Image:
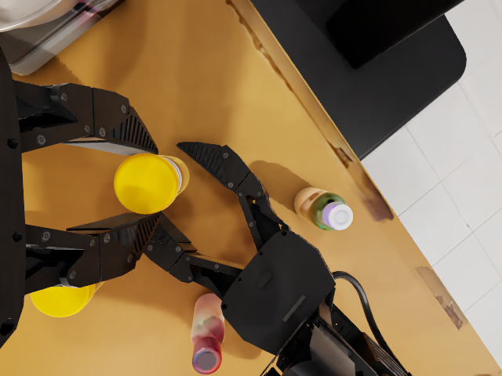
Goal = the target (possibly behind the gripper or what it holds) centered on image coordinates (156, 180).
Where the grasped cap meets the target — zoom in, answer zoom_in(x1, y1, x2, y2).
zoom_in(80, 120, 190, 230)
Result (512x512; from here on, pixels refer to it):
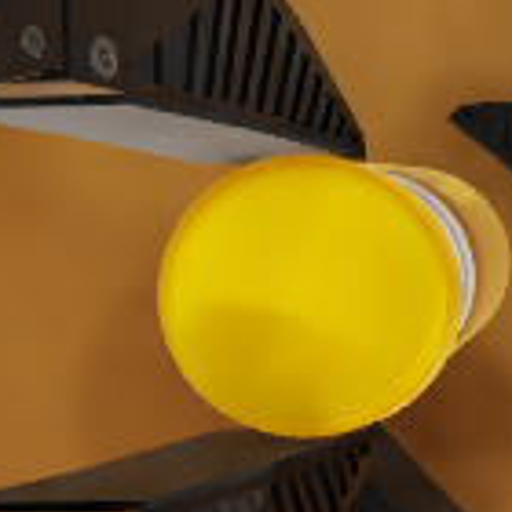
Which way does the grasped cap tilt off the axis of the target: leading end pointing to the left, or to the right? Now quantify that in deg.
4° right
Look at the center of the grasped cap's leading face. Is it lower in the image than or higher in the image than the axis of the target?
lower
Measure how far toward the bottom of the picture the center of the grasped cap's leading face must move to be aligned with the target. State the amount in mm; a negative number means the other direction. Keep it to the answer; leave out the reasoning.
-1.6
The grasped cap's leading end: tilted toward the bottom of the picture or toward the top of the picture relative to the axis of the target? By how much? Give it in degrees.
5° down
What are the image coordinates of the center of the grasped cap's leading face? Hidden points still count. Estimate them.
(326, 295)
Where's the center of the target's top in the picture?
(355, 279)
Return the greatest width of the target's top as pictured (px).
231
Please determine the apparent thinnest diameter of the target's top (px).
215
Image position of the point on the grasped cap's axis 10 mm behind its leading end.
(305, 296)
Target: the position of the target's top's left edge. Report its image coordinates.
(239, 280)
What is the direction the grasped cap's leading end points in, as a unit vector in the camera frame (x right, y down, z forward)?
[-0.06, -0.02, 1.00]
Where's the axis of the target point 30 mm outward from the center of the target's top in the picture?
(311, 294)
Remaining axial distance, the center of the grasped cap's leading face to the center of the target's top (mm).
Can't tell exactly when looking along the axis: about 0 to 21 mm. A side view would help.
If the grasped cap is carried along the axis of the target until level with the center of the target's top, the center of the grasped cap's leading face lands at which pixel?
(346, 288)
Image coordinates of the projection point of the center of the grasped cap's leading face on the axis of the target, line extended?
(336, 285)
